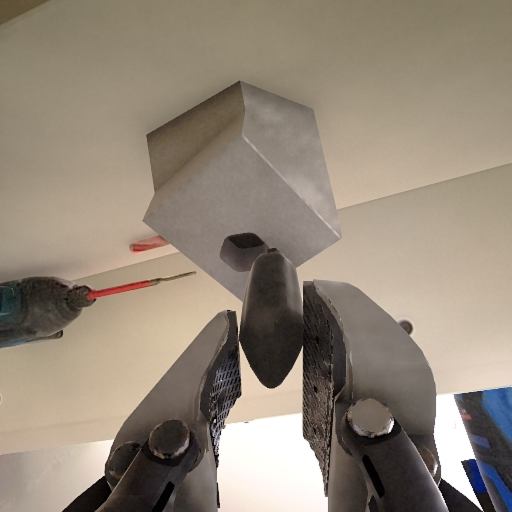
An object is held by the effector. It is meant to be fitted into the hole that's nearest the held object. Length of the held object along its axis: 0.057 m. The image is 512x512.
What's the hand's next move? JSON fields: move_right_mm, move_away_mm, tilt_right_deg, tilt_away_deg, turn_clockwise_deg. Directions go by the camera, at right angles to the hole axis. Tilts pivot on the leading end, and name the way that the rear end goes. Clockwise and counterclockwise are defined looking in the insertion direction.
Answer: {"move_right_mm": -10.4, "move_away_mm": 3.7, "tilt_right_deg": 0, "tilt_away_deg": 1, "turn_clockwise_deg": 0}

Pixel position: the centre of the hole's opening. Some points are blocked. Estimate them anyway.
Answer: [244, 252]

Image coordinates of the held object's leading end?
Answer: [272, 253]

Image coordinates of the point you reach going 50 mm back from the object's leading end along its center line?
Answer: [271, 363]

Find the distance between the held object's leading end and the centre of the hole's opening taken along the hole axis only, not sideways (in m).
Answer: 0.0043 m

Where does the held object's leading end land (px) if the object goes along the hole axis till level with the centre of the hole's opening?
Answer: [272, 246]
